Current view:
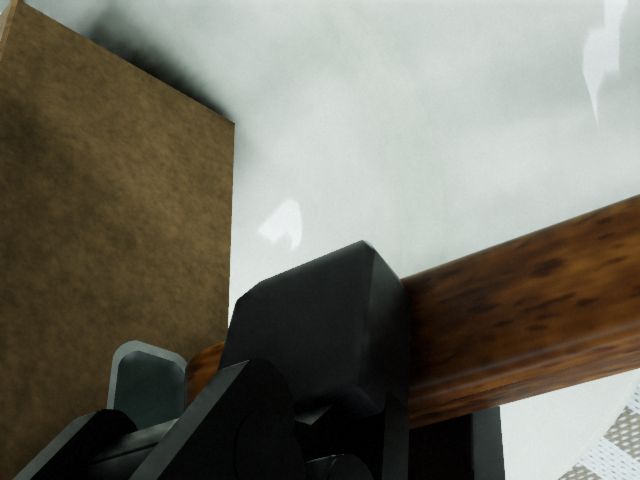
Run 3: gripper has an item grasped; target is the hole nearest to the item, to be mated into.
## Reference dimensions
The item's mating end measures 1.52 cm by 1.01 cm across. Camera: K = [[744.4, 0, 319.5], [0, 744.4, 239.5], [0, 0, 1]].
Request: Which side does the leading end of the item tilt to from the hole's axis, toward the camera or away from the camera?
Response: Toward
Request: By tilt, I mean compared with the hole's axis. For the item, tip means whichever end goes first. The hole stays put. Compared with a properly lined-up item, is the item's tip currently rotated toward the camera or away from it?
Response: The tip is rotated 8° toward the camera.
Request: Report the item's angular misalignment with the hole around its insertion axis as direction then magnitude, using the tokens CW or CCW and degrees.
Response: CCW 4
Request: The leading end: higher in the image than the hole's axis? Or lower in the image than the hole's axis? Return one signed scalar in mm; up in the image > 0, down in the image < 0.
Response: -3
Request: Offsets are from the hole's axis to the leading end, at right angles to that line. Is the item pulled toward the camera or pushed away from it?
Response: pushed
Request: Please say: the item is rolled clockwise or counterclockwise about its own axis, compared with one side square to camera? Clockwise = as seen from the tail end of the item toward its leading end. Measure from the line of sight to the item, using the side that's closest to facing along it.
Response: Clockwise
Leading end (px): [198, 417]
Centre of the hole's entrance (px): [151, 412]
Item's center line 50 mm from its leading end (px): [582, 300]
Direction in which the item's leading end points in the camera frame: [-0.81, 0.34, 0.49]
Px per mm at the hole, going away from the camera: 6.4
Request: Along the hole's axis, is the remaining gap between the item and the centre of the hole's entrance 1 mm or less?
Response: No
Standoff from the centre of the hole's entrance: 6 mm
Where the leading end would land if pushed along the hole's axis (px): [172, 429]
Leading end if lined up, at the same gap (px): [177, 399]
